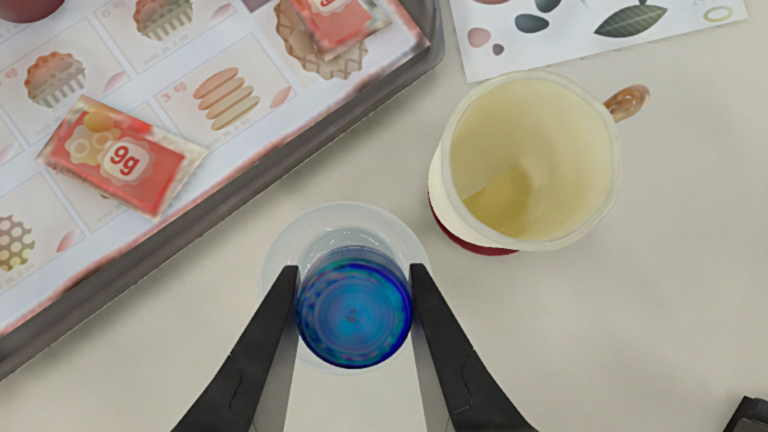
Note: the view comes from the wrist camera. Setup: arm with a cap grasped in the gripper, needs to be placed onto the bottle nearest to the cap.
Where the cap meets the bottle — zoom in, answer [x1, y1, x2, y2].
[230, 202, 460, 432]
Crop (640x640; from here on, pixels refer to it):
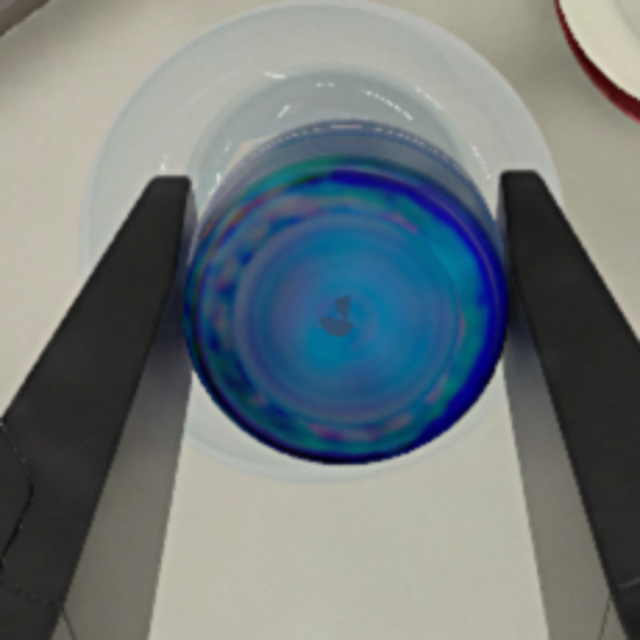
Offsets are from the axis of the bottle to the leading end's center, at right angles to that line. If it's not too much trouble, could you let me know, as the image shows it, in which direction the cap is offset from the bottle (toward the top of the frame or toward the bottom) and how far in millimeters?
Toward the bottom of the frame, 2.0 mm
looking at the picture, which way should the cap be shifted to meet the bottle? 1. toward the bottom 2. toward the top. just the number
2
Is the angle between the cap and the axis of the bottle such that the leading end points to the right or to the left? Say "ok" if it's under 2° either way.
ok
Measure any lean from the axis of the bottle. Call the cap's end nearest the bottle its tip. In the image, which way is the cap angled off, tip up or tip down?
Tip up
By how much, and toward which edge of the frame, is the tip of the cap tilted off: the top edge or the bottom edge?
16.4° toward the top edge
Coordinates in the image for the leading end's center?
[348, 264]
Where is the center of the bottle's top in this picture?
[316, 242]
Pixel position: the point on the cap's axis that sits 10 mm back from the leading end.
[346, 299]
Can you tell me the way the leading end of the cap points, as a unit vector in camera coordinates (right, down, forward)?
[-0.04, -0.20, 0.98]
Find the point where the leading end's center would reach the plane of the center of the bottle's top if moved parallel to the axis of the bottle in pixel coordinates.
[348, 260]
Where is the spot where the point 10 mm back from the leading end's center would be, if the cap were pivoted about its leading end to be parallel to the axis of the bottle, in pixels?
[348, 270]
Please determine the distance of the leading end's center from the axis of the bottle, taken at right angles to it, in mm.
4.0 mm
